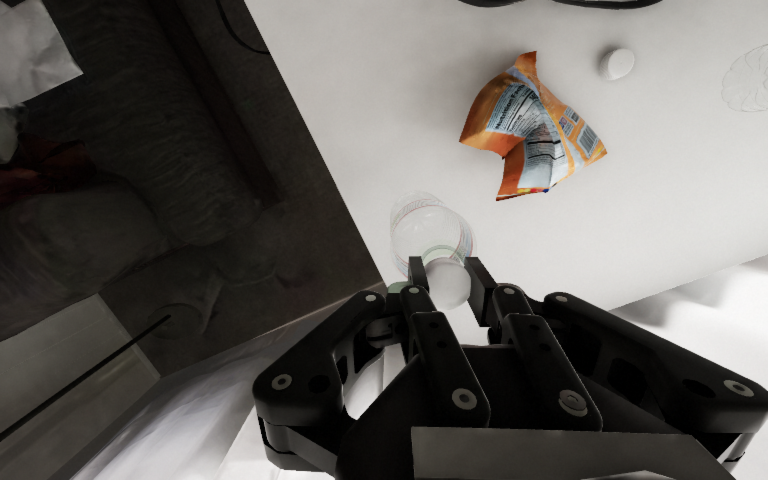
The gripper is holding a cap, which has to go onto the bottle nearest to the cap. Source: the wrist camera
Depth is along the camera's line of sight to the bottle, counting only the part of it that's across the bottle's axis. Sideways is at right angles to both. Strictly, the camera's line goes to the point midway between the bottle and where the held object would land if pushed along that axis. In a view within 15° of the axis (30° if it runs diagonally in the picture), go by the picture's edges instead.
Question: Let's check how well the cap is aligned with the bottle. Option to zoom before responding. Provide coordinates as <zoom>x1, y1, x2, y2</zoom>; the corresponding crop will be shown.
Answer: <zoom>390, 210, 490, 310</zoom>
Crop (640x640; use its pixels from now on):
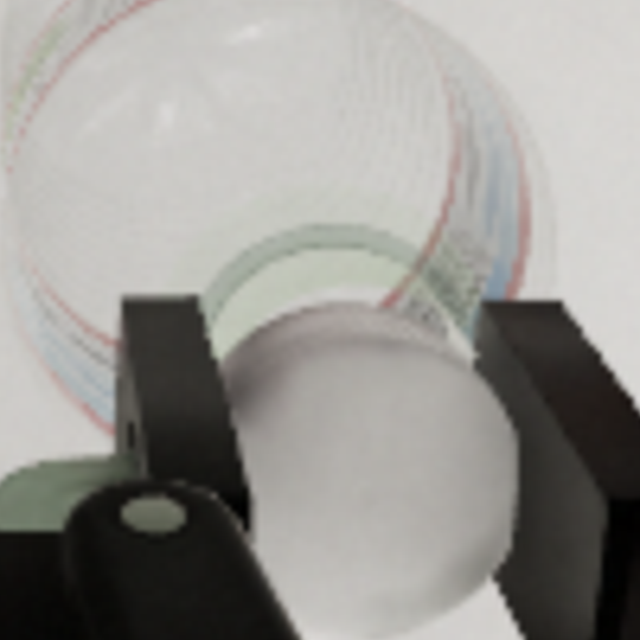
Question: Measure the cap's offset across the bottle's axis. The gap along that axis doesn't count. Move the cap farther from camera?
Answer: No
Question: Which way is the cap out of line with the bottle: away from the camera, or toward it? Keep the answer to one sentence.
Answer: It is out of line away from the camera.
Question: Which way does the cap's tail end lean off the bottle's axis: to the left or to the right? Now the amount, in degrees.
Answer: right, 2.8 degrees
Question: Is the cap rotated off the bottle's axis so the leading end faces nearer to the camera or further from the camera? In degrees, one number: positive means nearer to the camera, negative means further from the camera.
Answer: -4.4
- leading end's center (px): (339, 452)
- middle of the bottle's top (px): (330, 368)
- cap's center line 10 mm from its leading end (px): (362, 490)
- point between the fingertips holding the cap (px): (329, 388)
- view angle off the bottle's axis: 22.9 degrees
